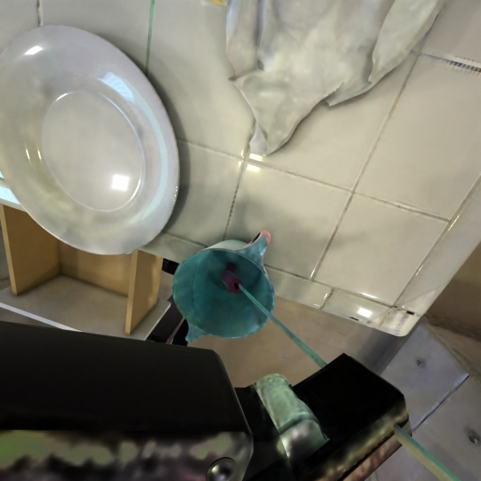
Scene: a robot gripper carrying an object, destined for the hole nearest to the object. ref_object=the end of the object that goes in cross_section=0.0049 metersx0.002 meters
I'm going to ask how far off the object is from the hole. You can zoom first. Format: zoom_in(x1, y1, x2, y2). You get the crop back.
zoom_in(200, 250, 300, 350)
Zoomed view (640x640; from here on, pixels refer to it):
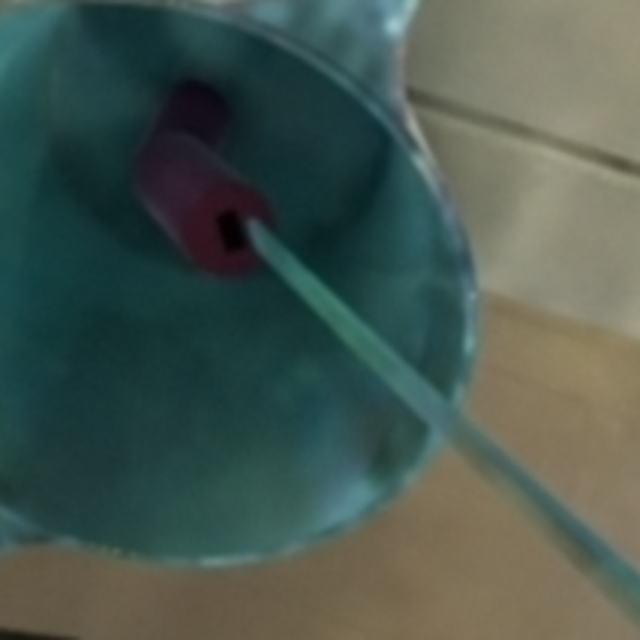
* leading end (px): [254, 233]
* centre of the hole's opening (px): [231, 231]
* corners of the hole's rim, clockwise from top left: [215, 216], [234, 209], [246, 245], [227, 253]
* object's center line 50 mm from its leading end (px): [402, 366]
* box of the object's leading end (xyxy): [246, 216, 263, 249]
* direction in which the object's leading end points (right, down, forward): [-0.31, -0.07, 0.95]
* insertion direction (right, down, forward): [-0.30, -0.08, 0.95]
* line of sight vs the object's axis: 24°
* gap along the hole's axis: 7.3 mm
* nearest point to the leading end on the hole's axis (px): [245, 245]
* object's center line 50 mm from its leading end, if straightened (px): [397, 367]
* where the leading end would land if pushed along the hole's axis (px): [239, 219]
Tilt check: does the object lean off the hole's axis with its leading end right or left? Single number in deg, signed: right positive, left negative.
-1
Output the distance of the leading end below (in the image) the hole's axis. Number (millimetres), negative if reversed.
-1.7
